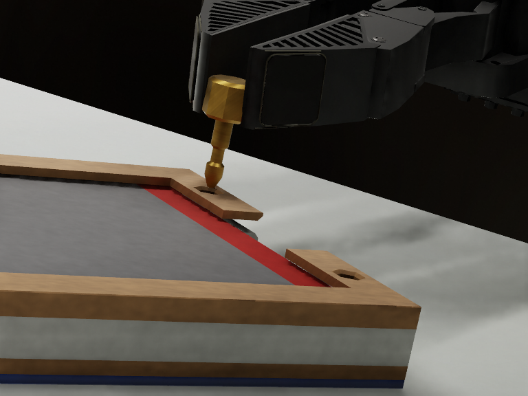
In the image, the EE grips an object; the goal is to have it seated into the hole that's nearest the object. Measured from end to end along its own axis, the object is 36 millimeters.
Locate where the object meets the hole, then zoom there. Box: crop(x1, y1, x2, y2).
crop(140, 100, 270, 230)
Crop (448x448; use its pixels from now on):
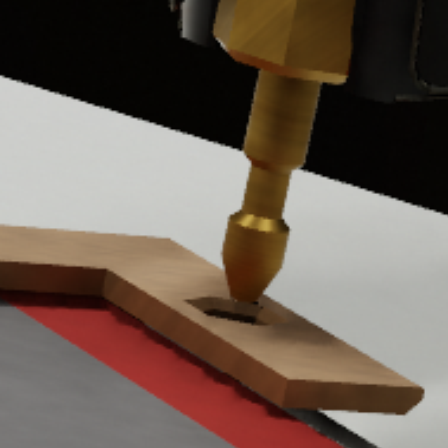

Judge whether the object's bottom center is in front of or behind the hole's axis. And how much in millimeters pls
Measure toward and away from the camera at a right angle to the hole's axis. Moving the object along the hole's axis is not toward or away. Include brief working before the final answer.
Bottom at (243, 300), hole at (236, 311)
Gap along the axis ≈ 2.2 mm
Pushed straight in, it lands at (238, 322)
Its miss has a component of 10.7 px toward the viewer
Scale that way ≈ 2.23 px/mm
Offset = 10.7 / 2.23 = 4.8 mm
=> In front, 4.8 mm

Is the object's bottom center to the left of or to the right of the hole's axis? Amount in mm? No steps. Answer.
Right, 0.5 mm

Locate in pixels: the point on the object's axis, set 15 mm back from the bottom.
(275, 150)

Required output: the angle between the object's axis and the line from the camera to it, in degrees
77°

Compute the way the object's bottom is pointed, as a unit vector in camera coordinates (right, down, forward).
[-0.21, 0.95, 0.22]

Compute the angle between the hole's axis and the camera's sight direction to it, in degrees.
78°

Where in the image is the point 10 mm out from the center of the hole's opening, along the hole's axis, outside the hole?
(256, 211)

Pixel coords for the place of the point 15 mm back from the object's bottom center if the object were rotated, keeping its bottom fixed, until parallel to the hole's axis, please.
(274, 149)
